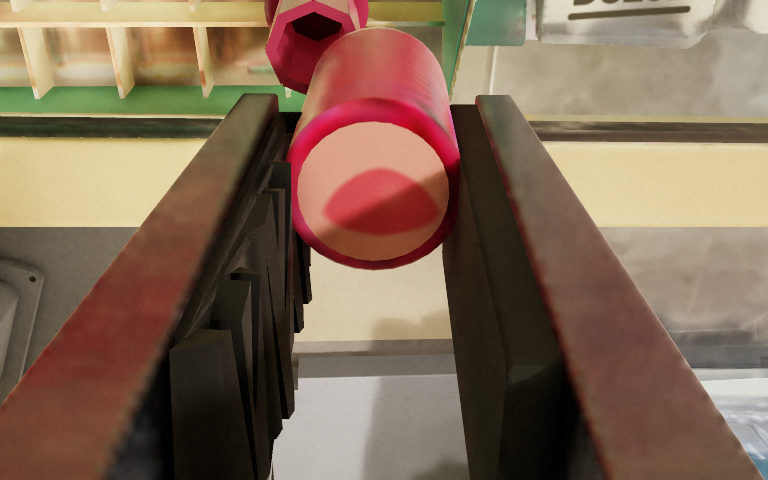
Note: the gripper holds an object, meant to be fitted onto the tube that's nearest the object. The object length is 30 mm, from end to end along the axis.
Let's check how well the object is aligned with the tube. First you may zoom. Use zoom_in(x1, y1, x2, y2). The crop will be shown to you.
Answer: zoom_in(170, 0, 560, 390)
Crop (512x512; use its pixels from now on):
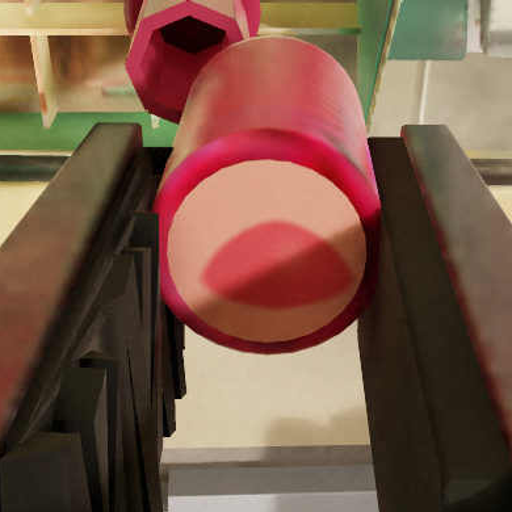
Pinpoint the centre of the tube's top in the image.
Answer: [190, 66]
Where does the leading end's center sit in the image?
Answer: [273, 124]
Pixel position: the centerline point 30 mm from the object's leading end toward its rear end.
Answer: [266, 254]
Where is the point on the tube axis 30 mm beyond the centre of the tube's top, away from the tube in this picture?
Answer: [186, 166]
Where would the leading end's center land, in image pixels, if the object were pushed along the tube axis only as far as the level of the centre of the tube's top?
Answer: [268, 101]
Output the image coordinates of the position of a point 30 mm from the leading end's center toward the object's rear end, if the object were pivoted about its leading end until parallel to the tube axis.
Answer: [300, 252]
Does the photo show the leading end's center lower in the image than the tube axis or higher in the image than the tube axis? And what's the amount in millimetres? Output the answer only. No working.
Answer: lower, 3.7 mm
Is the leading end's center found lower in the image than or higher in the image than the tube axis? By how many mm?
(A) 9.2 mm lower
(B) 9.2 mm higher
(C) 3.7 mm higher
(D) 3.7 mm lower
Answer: D
